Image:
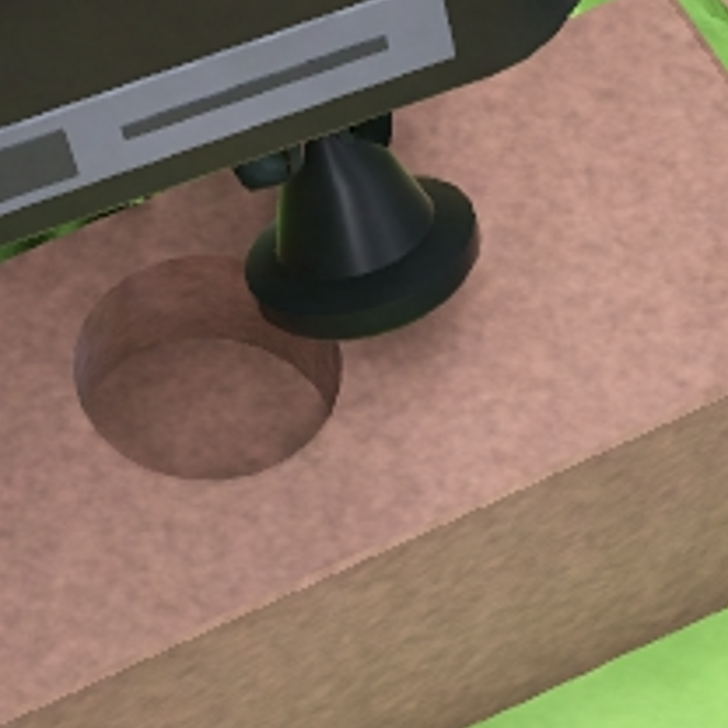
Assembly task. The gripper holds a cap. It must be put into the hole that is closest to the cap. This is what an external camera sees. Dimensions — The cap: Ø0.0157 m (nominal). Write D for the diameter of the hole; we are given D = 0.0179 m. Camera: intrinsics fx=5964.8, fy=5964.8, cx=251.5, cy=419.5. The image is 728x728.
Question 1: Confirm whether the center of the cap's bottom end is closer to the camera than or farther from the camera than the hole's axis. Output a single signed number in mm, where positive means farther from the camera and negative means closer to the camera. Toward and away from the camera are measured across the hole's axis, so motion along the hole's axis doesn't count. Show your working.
Bottom at (370, 276), hole at (207, 366)
Gap along the axis ≈ 6.7 mm
Pushed straight in, it lands at (367, 332)
Its miss has a component of 40.0 px farther from the camera
Scale that way ≈ 12.56 px/mm
Offset = 40.0 / 12.56 = 3.2 mm
=> 3.2
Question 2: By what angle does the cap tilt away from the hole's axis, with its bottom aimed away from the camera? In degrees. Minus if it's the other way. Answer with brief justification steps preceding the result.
Bottom at (370, 276)
10 mm back along its center line: (330, 153)
If it were straight, that would be at (375, 191)
The difference has a component of 45.9 px farther from the camera
At about 12.7 px/mm, that's 45.9 / 12.7 = 3.6 mm
Its top leans asin(3.6 / 10) = 21° that way, so its bottom points closer to the camera
=> -21
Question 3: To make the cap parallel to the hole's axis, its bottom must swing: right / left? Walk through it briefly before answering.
Bottom at (370, 276)
10 mm back along its center line: (330, 153)
If it were straight, that would be at (375, 191)
The difference has a component of 45.8 px left
At about 15.43 px/mm, that's 45.8 / 15.43 = 3.0 mm
Its top leans asin(3.0 / 10) = 17° that way, so its bottom points right
=> Left
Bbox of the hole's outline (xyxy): [72, 254, 342, 481]
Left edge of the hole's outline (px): (72, 361)
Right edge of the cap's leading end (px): (486, 251)
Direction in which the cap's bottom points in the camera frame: [0.27, 0.79, 0.55]
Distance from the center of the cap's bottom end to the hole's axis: 11.0 mm
